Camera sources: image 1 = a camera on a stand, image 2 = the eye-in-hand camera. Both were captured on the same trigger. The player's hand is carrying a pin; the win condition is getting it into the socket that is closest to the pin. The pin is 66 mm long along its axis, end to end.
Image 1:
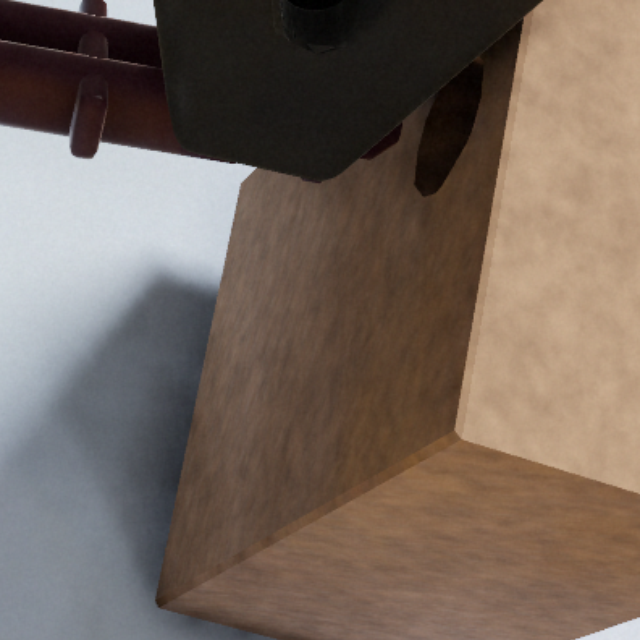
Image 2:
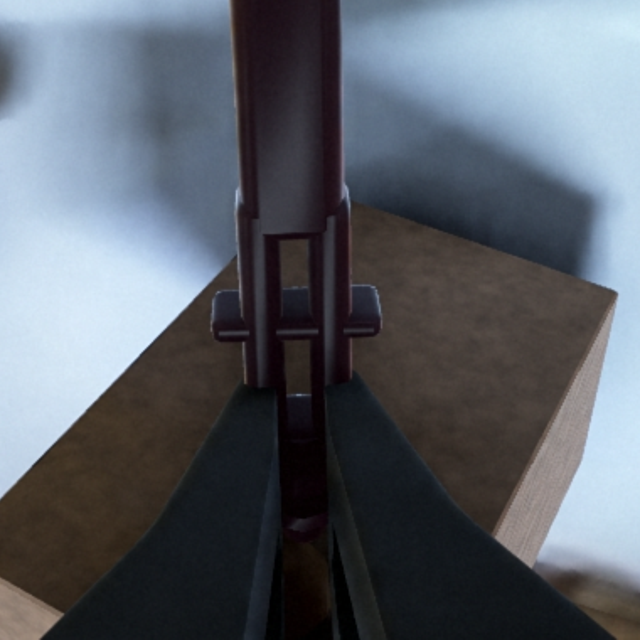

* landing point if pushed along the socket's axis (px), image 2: (303, 550)
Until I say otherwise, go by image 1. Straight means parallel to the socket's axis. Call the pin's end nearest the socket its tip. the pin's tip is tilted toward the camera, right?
yes
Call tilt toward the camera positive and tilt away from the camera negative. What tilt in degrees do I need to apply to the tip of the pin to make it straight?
-4°
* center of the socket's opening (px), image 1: (448, 124)
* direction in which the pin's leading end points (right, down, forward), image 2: [0.02, 0.91, 0.42]
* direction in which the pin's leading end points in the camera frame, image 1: [0.96, 0.13, 0.26]
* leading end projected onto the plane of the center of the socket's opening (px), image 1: (424, 139)
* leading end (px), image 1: (398, 129)
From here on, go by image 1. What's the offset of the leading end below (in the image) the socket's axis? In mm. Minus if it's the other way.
+1.8
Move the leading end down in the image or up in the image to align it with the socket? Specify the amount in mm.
up, 1.8 mm
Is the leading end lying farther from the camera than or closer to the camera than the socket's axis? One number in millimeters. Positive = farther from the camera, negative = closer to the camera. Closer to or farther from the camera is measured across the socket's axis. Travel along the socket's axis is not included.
+5.0
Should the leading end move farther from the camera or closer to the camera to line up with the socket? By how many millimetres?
closer, 5.0 mm
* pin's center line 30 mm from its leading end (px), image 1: (52, 70)
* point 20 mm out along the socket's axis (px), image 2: (270, 453)
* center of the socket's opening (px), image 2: (272, 586)
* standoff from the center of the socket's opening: 2.5 mm
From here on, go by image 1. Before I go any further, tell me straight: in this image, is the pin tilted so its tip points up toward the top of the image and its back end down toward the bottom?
Yes
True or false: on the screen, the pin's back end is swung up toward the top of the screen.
False
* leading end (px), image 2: (303, 535)
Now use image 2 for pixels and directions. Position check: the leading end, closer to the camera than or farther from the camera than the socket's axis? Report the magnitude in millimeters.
farther, 4.2 mm
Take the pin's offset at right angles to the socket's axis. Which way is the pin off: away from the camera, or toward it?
away
